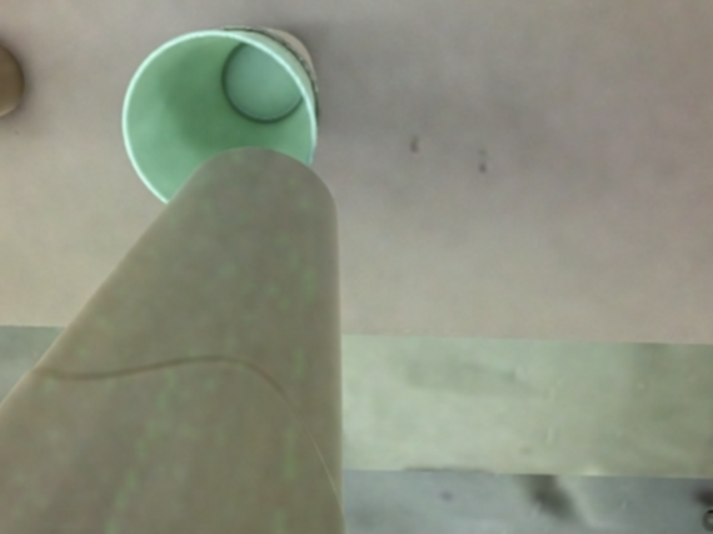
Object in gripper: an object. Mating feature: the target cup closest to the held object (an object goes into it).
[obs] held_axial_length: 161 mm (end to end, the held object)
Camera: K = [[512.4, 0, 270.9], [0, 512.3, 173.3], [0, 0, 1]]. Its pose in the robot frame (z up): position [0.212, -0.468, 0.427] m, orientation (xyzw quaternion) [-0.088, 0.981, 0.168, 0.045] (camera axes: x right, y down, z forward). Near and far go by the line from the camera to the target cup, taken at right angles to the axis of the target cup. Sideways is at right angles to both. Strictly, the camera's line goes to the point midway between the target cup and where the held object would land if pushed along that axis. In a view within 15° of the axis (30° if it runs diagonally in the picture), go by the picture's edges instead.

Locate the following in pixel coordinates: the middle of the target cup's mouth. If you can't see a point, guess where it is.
(216, 133)
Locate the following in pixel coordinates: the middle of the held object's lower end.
(259, 216)
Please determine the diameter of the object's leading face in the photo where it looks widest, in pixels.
158
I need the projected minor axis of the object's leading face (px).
128
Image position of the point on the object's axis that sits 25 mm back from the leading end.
(246, 253)
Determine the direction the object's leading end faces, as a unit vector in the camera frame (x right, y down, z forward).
[0.17, -0.48, 0.86]
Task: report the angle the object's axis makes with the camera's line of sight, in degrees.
36.0
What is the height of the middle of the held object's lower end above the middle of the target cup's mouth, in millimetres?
23.9
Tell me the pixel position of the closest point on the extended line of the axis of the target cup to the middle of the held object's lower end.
(203, 147)
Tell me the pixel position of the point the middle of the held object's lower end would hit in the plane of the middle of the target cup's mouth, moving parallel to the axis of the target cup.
(266, 195)
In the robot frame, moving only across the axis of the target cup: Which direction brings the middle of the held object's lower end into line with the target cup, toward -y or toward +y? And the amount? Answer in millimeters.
25.1 mm -y
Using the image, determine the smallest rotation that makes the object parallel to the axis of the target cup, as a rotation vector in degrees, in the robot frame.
[11, -2, 0]
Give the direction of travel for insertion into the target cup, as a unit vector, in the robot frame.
[0.00, 0.00, -1.00]
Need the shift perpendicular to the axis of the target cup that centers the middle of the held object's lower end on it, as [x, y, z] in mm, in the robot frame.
[26.9, -25.1, 0.0]
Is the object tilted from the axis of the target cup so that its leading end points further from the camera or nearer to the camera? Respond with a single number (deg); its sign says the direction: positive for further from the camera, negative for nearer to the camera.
-10.8
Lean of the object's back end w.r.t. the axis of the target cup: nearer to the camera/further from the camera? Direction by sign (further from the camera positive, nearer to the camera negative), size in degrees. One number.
10.8
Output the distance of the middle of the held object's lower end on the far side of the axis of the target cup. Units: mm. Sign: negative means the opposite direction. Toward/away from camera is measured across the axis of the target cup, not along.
14.5
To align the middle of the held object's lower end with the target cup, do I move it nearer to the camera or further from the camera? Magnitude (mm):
14.5 mm nearer
